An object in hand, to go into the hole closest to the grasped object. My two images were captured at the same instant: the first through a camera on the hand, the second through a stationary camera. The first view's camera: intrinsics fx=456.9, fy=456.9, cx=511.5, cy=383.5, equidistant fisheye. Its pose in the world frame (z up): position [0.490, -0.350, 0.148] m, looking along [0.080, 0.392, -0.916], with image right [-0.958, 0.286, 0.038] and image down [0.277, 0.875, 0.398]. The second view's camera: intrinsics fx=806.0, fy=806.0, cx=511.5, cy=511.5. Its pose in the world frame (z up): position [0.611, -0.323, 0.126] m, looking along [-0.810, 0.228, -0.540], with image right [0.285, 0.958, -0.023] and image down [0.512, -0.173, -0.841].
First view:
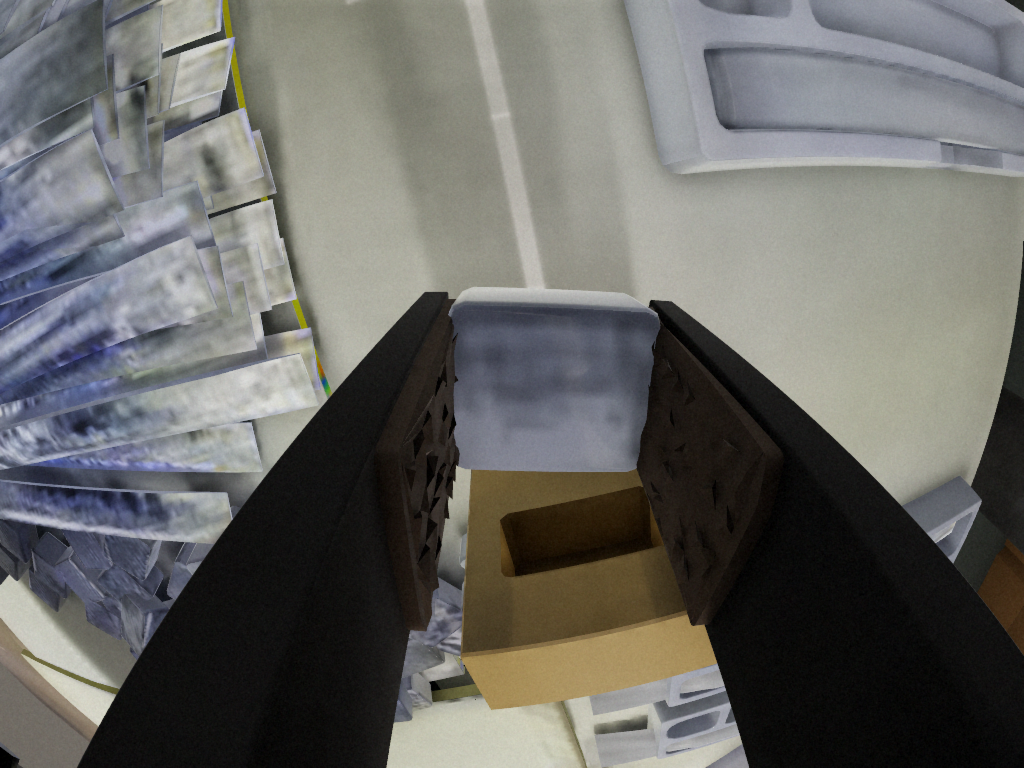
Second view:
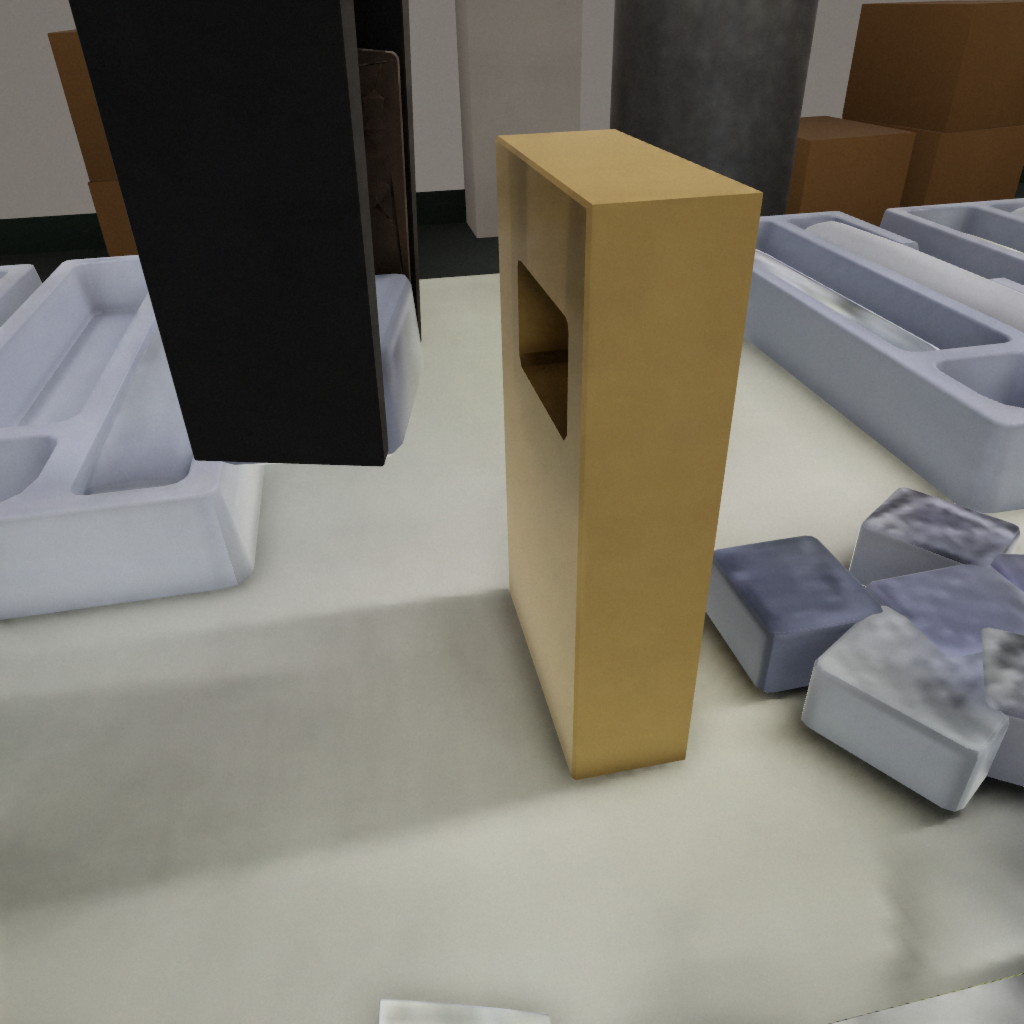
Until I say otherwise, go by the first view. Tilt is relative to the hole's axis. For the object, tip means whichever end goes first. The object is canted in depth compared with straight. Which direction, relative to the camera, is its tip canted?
Toward the camera
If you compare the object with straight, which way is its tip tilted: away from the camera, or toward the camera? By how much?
Toward the camera, 4 degrees
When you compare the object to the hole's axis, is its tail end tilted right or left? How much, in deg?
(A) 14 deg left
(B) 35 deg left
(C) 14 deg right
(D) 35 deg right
C
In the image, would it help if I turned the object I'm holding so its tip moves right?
Yes
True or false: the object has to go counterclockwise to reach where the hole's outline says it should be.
True.
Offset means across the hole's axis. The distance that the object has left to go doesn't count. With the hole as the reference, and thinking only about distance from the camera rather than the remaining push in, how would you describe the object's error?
Closer to the camera than the target
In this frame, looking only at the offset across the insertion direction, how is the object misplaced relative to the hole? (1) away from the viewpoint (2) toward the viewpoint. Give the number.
2
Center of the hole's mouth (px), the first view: (580, 529)
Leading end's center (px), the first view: (544, 450)
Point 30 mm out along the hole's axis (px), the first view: (558, 402)
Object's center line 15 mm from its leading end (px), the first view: (549, 370)
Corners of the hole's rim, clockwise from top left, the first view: (499, 514), (646, 484), (674, 542), (501, 578)
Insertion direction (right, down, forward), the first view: [0.20, 0.89, 0.40]
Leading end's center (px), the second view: (407, 359)
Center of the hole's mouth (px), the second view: (540, 345)
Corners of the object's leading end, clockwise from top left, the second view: (411, 270), (426, 367), (402, 459), (381, 348)
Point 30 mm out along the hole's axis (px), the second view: (354, 363)
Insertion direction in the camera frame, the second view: [0.98, -0.13, 0.16]
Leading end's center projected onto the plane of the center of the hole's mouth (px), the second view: (546, 345)
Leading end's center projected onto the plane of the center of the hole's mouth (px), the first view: (562, 538)
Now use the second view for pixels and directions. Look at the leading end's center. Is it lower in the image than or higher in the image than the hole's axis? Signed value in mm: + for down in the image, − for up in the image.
0.1
